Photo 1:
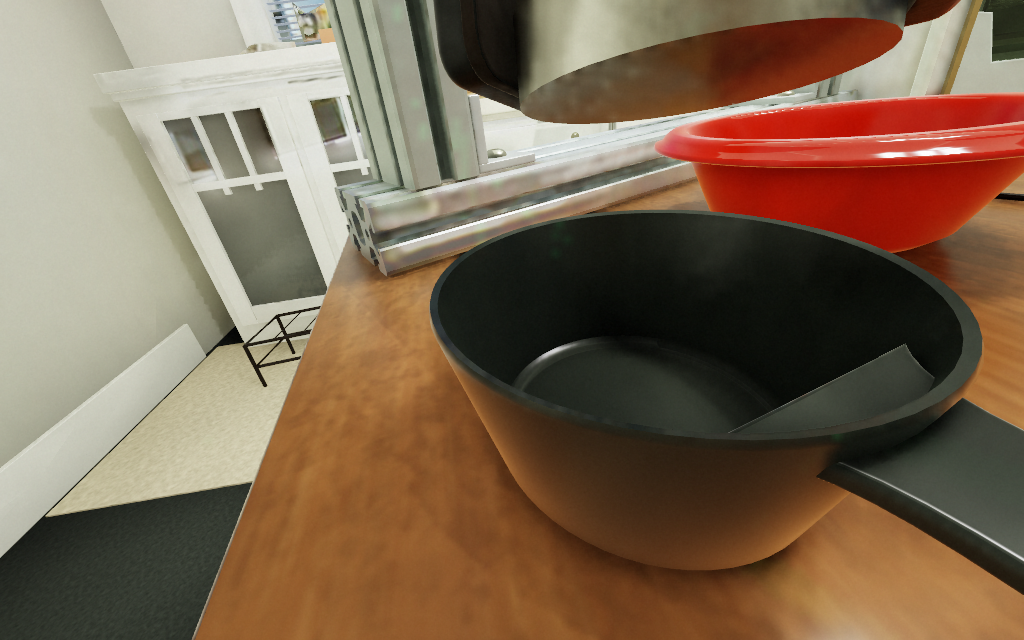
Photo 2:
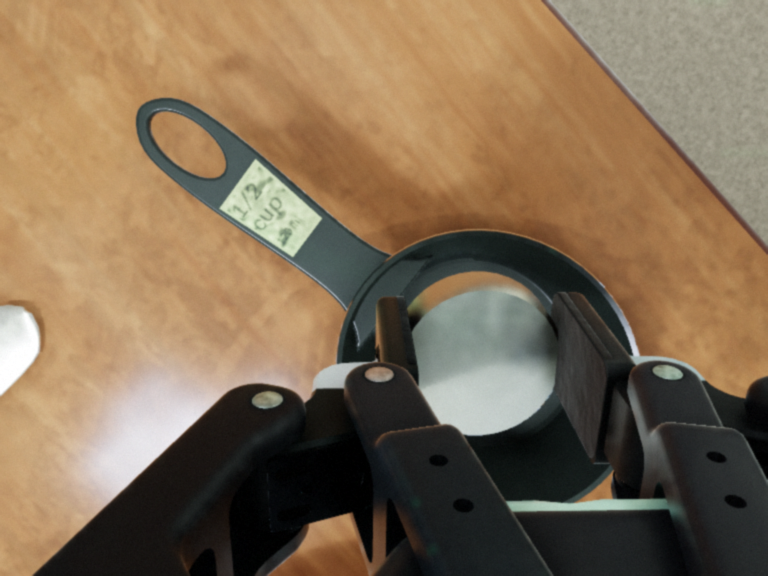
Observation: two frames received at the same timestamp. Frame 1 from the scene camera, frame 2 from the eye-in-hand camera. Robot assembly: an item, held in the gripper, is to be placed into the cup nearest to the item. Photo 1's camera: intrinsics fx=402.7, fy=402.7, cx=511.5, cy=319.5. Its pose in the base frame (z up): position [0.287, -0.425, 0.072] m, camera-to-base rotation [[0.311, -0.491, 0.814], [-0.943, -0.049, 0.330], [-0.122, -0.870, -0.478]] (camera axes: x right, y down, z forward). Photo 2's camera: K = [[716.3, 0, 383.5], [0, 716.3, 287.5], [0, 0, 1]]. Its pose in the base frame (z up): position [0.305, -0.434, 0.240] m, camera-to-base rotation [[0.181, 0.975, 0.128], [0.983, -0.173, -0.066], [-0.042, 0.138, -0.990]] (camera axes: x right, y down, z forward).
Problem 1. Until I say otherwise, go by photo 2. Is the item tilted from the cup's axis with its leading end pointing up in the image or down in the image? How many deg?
11 degrees up
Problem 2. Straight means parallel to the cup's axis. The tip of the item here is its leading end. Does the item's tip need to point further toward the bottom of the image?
Yes
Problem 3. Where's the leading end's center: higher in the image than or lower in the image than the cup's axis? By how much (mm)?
16.2 mm higher
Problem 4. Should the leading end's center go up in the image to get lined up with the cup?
No
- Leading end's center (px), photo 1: (680, 90)
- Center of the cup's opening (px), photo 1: (642, 270)
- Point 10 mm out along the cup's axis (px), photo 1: (644, 219)
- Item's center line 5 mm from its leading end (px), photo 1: (681, 41)
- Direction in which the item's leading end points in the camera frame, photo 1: [0.10, 0.95, 0.28]
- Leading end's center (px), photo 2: (473, 346)
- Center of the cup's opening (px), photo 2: (489, 379)
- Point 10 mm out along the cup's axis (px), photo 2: (492, 389)
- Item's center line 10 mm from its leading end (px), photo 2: (480, 364)
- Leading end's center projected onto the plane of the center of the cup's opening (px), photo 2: (464, 323)
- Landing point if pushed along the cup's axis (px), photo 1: (665, 314)
